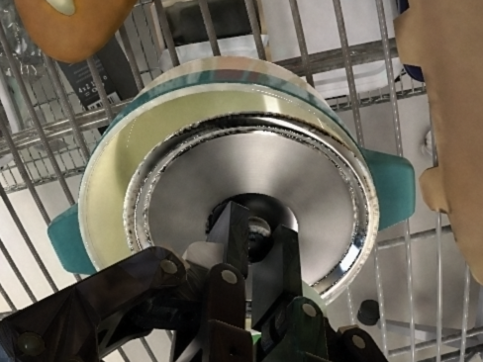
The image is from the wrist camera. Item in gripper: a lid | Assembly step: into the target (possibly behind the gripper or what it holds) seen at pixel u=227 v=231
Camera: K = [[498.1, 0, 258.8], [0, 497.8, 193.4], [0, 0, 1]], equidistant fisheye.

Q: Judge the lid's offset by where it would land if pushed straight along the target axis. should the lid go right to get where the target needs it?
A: no

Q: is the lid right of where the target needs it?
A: yes

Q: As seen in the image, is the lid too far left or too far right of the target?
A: Too far right

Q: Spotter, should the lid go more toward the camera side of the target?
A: No

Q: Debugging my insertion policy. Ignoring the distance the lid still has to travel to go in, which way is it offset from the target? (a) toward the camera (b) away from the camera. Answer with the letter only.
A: a

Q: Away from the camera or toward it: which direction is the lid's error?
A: Toward the camera.

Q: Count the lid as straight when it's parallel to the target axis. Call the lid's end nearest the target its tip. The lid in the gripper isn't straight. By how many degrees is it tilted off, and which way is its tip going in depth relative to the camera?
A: 3°, tip toward the camera

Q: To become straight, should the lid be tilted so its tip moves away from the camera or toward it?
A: It should be tilted so its tip moves away from the camera.
